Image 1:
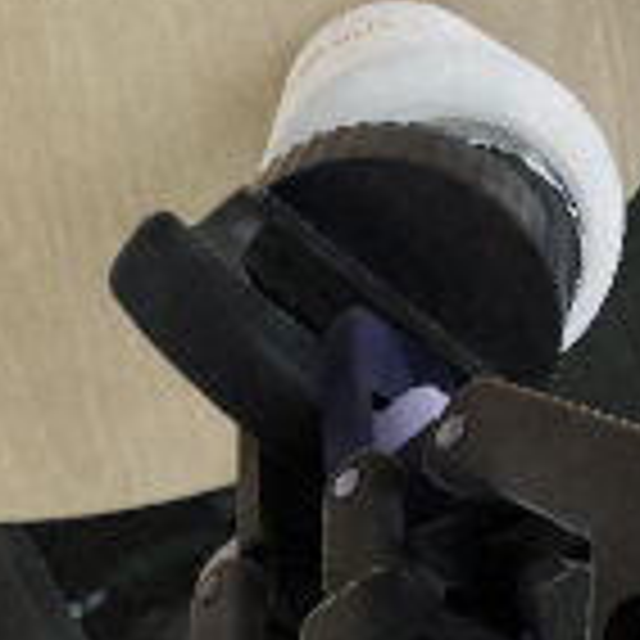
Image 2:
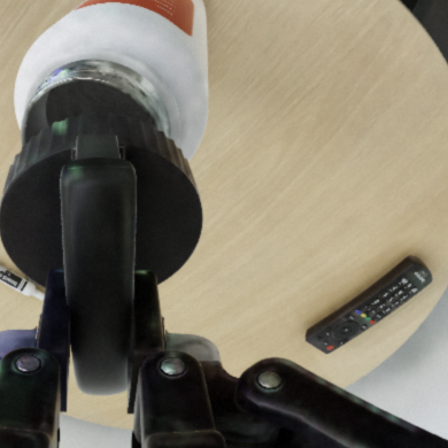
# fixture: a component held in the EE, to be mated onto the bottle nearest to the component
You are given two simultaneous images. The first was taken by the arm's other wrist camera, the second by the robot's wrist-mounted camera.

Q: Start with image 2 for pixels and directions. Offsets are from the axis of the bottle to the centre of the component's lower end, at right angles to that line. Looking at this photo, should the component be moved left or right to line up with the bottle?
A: It should be moved left.
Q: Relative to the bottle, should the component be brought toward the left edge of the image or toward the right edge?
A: It should be brought toward the left edge.
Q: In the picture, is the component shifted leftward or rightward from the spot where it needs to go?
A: It's shifted rightward.
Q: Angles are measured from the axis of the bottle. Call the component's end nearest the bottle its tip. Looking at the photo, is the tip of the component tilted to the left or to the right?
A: To the left.
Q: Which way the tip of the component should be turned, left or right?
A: It should be turned to the right.
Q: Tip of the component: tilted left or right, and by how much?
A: Left by 13°
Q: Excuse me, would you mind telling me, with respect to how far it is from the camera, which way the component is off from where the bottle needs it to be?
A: Too far from the camera
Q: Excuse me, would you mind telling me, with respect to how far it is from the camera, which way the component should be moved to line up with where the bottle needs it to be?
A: Nearer the camera
